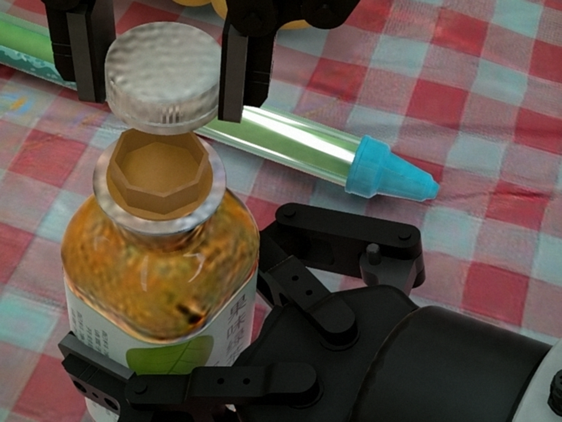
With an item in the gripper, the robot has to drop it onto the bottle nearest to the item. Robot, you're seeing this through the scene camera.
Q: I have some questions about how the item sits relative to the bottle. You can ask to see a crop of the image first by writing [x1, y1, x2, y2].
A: [60, 0, 280, 220]
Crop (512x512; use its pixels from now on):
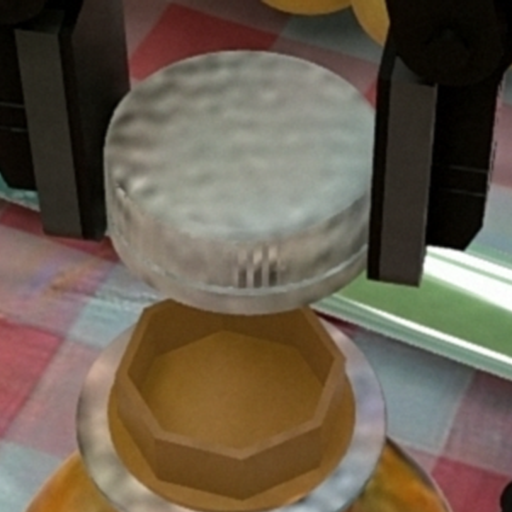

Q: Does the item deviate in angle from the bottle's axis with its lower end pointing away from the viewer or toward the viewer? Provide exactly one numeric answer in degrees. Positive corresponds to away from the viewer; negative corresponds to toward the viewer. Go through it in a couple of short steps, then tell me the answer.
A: If it were straight, the item would be seen about 42° from end-on
It's seen about 46° from end-on
Its top leans 46 - 42 = 4° away from the viewer, so its lower end points toward the viewer
Answer: -4

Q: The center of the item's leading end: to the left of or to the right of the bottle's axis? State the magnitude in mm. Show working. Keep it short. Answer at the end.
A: Lower end at (247, 216), bottle at (230, 365)
Gap along the axis ≈ 17.2 mm
Pushed straight on, it lands at (248, 301)
Its miss has a component of 19.2 px to the right
Scale that way ≈ 7.54 px/mm
Offset = 19.2 / 7.54 = 2.5 mm
Answer: right, 2.5 mm

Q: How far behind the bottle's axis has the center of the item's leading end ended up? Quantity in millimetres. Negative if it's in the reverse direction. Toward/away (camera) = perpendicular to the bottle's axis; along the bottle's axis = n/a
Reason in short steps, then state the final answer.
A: Lower end at (247, 216), bottle at (230, 365)
Gap along the axis ≈ 17.2 mm
Pushed straight on, it lands at (248, 301)
Its miss has a component of 63.4 px away from the viewer
Scale that way ≈ 5.86 px/mm
Offset = 63.4 / 5.86 = 10.8 mm
Answer: +10.8

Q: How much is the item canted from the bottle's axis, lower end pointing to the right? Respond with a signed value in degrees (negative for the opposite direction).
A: 0

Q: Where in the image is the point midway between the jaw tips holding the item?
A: (246, 178)

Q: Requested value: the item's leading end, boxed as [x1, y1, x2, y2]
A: [107, 123, 385, 316]

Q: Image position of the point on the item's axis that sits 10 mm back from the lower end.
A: (246, 157)

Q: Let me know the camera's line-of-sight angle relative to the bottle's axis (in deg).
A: 38°

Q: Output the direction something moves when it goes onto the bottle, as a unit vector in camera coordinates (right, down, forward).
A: [-0.08, 0.57, 0.82]

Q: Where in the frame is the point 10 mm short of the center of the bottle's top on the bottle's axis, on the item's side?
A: (229, 317)

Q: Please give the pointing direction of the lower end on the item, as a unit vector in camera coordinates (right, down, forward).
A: [-0.08, 0.64, 0.76]
